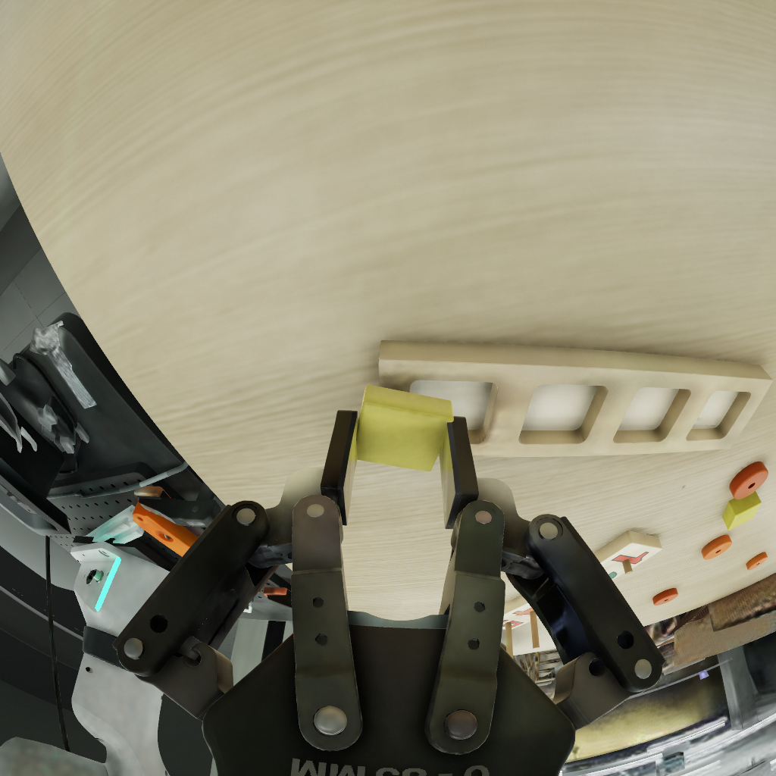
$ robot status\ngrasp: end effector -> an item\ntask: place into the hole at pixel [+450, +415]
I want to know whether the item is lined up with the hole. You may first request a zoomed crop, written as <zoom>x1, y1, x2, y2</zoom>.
<zoom>220, 260, 560, 600</zoom>
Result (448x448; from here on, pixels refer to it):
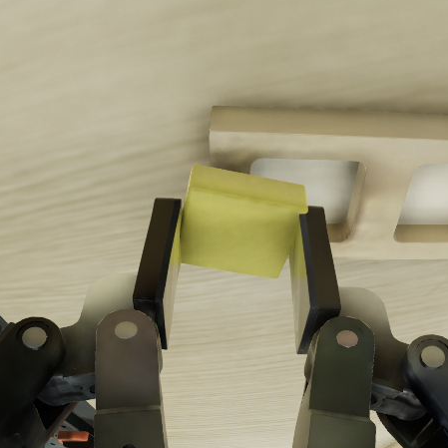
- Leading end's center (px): (238, 211)
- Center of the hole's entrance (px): (304, 204)
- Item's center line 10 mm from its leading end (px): (237, 236)
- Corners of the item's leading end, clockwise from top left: (192, 161), (306, 183), (276, 253), (176, 236)
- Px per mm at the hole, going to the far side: 2.3
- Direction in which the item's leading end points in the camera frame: [0.05, -0.62, 0.78]
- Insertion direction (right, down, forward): [0.04, -0.64, 0.77]
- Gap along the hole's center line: 11.7 mm
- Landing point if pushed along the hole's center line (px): (239, 184)
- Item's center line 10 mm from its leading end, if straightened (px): (237, 237)
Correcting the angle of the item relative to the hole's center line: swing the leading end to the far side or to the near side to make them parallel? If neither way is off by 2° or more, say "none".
none
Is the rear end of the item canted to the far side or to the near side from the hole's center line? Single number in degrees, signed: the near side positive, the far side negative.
1
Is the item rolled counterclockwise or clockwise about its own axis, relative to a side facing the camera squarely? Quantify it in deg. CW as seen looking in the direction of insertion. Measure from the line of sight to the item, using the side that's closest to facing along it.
Clockwise, 12°
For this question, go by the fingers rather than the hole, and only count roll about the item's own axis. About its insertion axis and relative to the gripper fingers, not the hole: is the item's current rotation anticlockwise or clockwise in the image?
clockwise
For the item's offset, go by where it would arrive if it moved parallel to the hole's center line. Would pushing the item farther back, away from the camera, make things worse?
No
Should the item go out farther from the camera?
Yes
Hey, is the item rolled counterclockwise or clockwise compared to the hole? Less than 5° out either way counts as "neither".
Clockwise
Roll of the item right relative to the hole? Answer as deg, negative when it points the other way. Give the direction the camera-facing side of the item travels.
12
